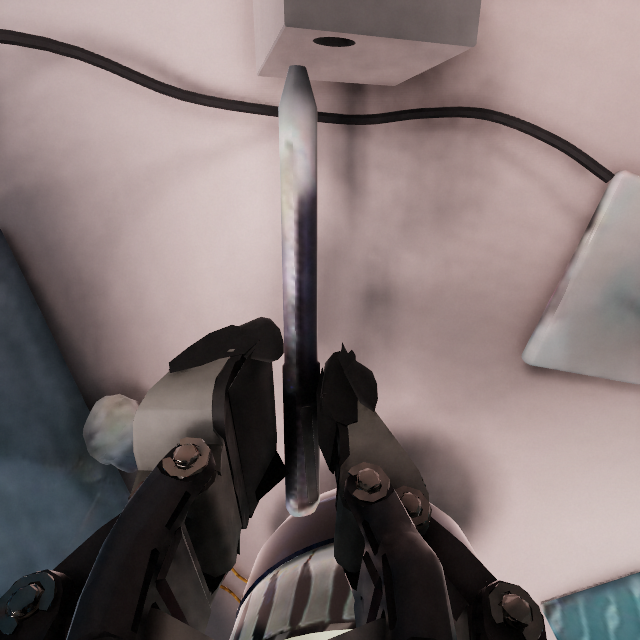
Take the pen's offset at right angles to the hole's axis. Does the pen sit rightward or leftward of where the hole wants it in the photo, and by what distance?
Leftward, 10 mm
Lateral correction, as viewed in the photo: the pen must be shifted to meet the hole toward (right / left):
Right
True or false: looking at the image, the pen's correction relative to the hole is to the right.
True
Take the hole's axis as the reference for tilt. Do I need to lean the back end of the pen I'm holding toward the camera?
No.
